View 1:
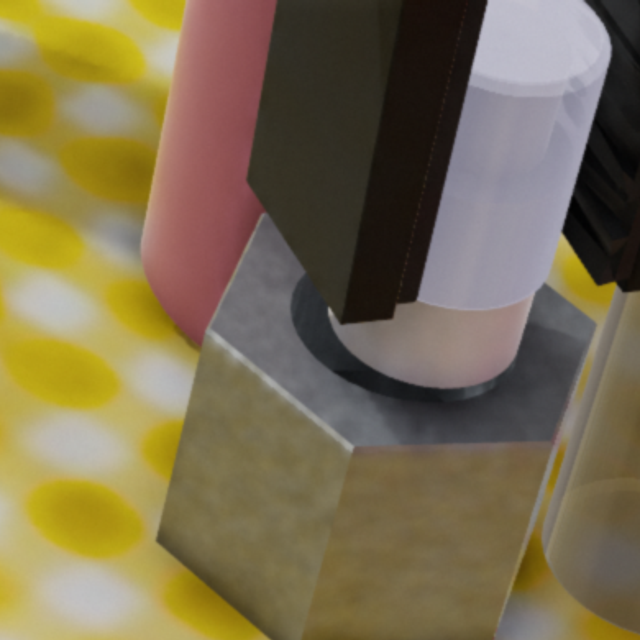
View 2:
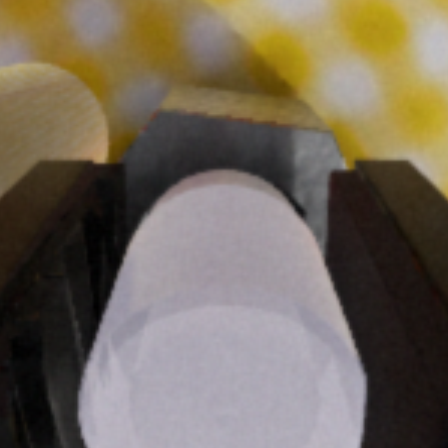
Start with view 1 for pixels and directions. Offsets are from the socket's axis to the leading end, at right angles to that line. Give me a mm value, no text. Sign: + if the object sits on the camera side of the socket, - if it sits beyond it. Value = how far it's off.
2.5
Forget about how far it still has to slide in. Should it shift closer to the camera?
No
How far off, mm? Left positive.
-2.1 mm
